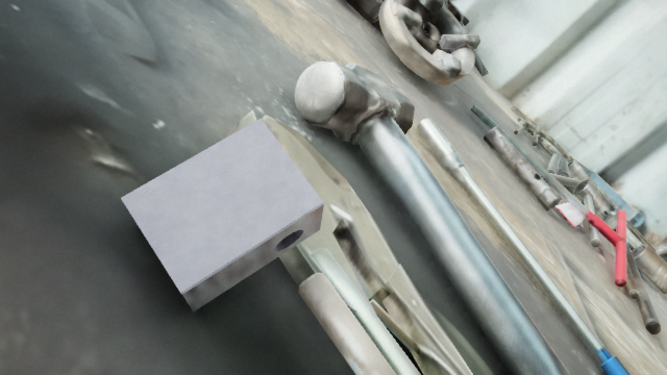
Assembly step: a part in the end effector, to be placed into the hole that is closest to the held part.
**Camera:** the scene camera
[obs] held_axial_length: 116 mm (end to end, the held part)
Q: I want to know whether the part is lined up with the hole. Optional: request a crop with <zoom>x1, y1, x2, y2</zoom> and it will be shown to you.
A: <zoom>240, 195, 420, 375</zoom>
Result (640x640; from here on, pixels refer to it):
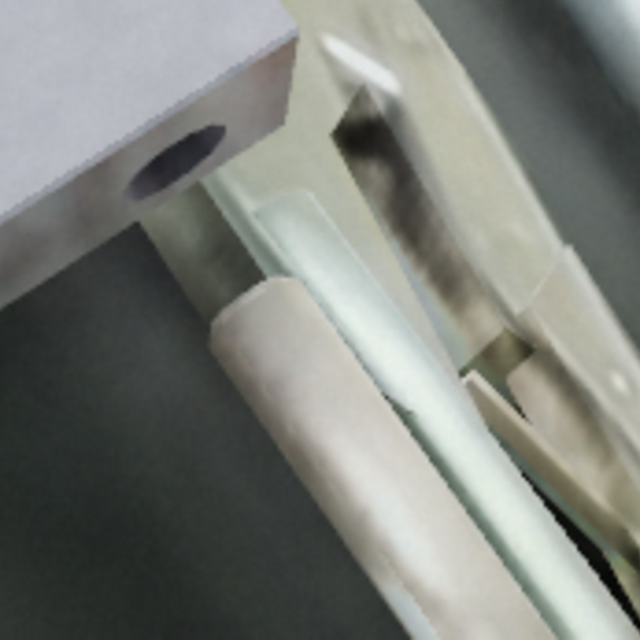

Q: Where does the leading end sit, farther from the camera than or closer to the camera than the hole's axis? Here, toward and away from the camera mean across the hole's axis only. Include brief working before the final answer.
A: Leading end at (245, 301), hole at (174, 163)
Gap along the axis ≈ 12.4 mm
Pushed straight in, it lands at (169, 193)
Its miss has a component of 21.3 px farther from the camera
Scale that way ≈ 2.83 px/mm
Offset = 21.3 / 2.83 = 7.5 mm
=> Farther

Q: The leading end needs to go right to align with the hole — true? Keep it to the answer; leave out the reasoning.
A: Yes

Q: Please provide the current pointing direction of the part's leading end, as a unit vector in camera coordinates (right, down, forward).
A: [-0.58, -0.77, 0.28]

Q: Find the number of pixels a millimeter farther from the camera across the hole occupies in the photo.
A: 2.9

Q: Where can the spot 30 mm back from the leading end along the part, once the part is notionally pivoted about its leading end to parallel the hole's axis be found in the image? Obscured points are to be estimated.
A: (444, 581)

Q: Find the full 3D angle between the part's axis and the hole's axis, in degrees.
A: 0°
